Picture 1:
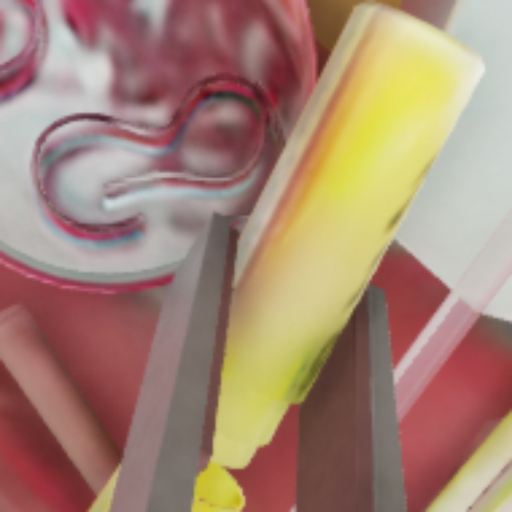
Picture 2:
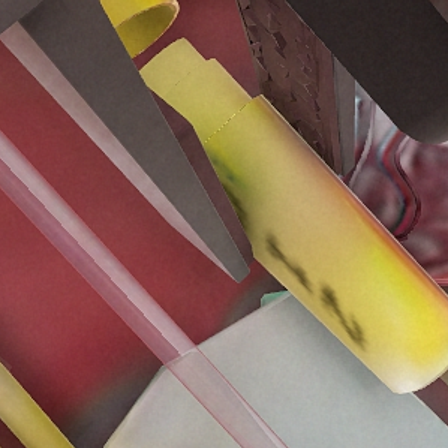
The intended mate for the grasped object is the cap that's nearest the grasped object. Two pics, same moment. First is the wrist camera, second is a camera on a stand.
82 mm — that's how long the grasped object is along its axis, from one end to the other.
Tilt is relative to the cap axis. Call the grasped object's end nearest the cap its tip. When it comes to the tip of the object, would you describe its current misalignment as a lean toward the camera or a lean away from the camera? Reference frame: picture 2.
Toward

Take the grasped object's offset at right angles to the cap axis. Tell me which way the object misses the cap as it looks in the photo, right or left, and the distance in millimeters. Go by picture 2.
Right, 1 millimeter

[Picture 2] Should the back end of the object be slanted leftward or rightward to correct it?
It should be slanted leftward.

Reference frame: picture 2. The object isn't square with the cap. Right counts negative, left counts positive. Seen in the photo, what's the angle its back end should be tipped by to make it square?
6°

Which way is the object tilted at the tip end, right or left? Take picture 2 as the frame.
Left
